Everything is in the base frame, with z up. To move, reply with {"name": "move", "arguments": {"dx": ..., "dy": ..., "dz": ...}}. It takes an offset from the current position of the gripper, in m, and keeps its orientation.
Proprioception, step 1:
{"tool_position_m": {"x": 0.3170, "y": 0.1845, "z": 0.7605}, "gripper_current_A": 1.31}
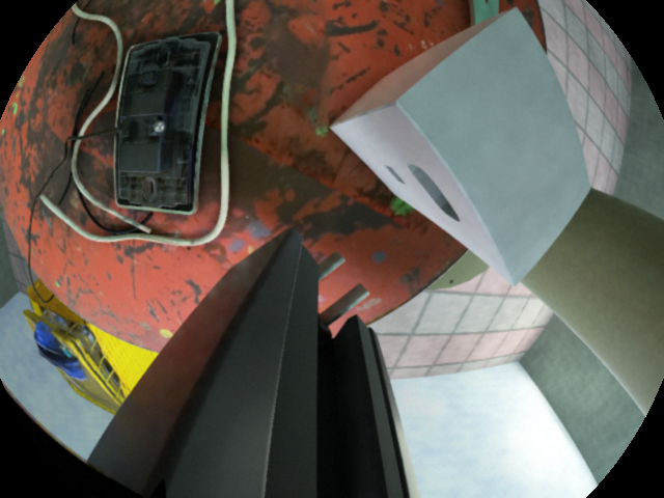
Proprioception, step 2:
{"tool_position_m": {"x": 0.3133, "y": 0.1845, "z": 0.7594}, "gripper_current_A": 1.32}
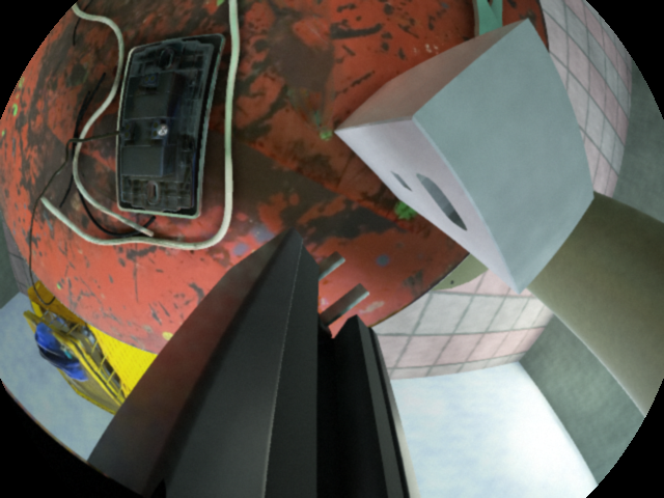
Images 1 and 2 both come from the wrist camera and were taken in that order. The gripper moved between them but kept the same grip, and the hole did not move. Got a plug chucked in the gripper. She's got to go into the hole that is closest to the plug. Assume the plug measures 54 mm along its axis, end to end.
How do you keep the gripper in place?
{"name": "move", "arguments": {"dx": 0.0000, "dy": 0.0000, "dz": 0.0000}}
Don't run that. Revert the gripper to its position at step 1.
{"name": "move", "arguments": {"dx": 0.0037, "dy": 0.0000, "dz": 0.0011}}
